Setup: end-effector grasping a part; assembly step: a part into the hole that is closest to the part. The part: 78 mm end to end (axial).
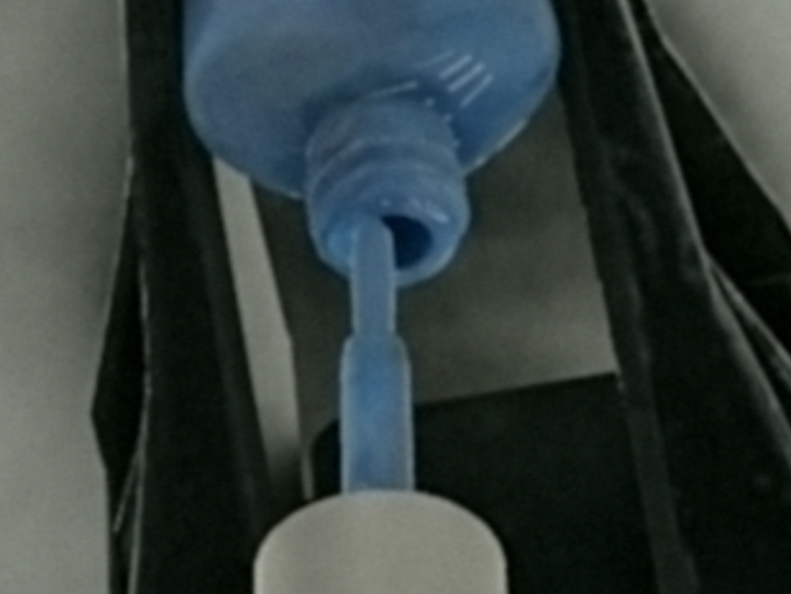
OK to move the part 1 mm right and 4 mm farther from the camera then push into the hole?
Not yet. Swing the part's back end 4° right and 5° farther from the camera, pivoting on its leading end. Then make that move, and push it straight in.
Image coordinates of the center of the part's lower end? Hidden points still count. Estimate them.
[371, 222]
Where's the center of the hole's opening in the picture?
[392, 243]
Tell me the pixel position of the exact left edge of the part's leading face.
[353, 224]
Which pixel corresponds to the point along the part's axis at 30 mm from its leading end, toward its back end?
[378, 521]
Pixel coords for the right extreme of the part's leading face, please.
[389, 221]
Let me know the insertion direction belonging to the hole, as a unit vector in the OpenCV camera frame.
[-0.09, -0.78, 0.62]
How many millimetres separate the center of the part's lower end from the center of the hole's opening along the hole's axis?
2 mm
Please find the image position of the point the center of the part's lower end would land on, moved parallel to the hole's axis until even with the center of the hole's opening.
[369, 208]
